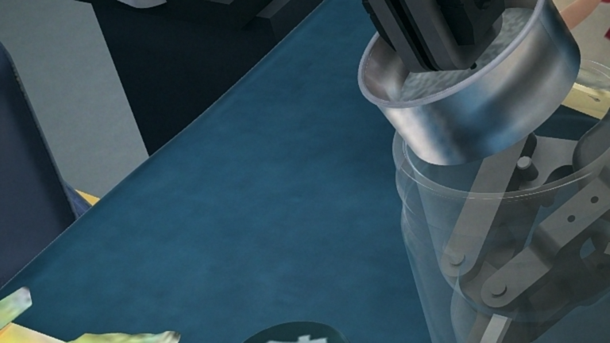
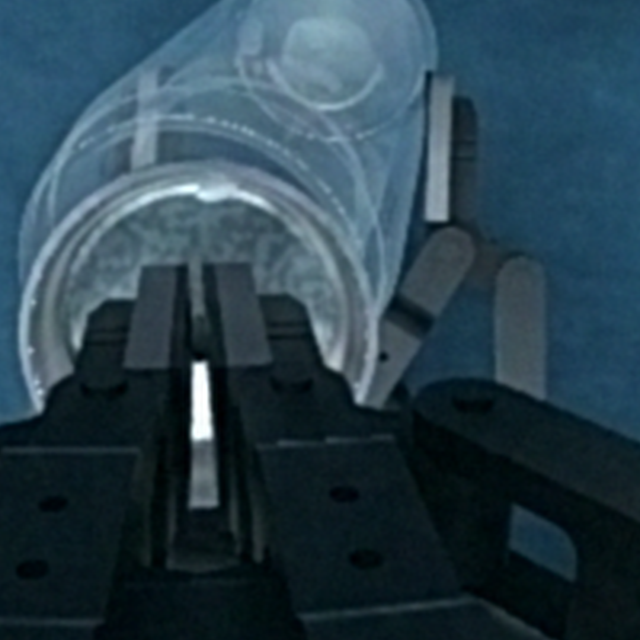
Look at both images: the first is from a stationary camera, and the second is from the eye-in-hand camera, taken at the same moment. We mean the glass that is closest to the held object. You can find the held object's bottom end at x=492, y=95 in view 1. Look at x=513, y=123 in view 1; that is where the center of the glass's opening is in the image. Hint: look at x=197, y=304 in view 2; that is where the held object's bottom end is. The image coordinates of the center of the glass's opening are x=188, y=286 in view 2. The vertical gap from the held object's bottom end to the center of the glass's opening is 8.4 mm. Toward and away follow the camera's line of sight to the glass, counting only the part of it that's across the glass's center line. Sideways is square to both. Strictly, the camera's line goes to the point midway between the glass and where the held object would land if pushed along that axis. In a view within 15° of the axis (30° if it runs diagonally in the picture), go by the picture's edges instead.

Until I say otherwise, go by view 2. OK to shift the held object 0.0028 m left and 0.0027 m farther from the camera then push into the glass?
Not yet. Tilt the held object's tail end 7° left and 17° farther from the camera, pivoting on its leading end. Then make that move, and guide it straight in.
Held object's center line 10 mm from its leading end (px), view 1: x=472, y=65
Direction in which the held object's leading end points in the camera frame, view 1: [0.54, 0.68, 0.49]
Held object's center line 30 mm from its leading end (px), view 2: x=198, y=359
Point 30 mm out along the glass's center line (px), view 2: x=136, y=371
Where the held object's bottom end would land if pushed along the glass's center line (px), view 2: x=210, y=282
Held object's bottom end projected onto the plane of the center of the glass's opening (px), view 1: x=498, y=122
